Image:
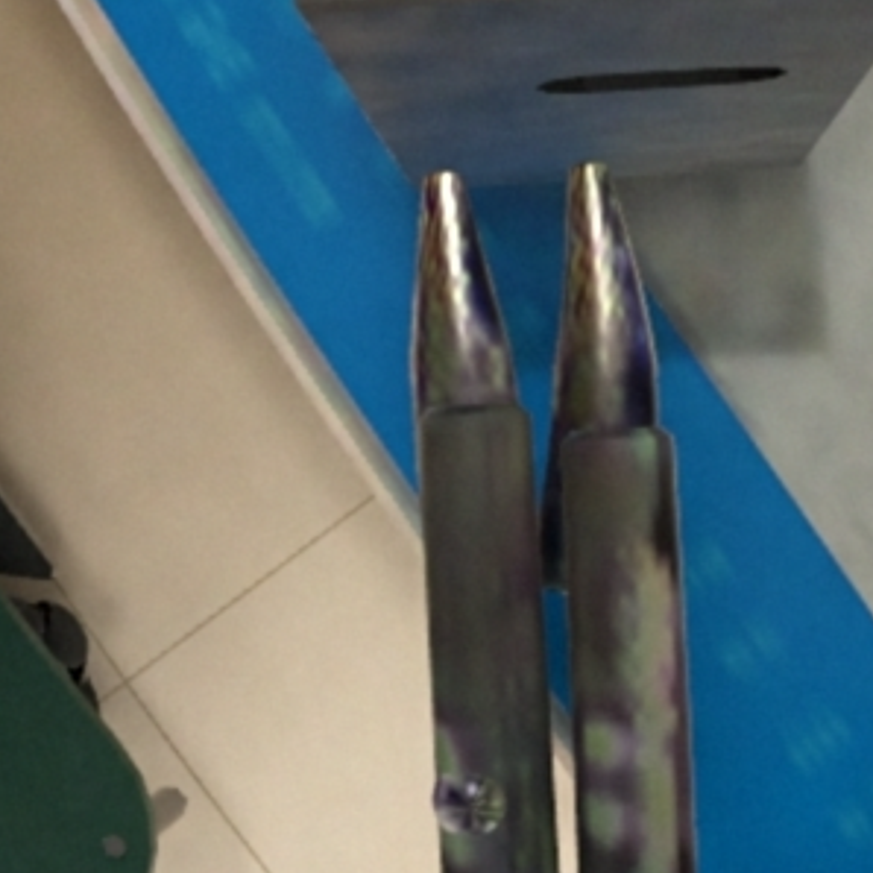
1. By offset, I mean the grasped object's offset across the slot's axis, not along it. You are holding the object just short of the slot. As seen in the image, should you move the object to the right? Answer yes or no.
Yes
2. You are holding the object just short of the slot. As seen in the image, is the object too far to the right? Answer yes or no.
No
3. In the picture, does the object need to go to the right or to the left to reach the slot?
It needs to go to the right.
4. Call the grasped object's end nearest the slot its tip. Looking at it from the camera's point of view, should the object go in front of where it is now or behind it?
behind
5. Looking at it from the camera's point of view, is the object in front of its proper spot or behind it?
front
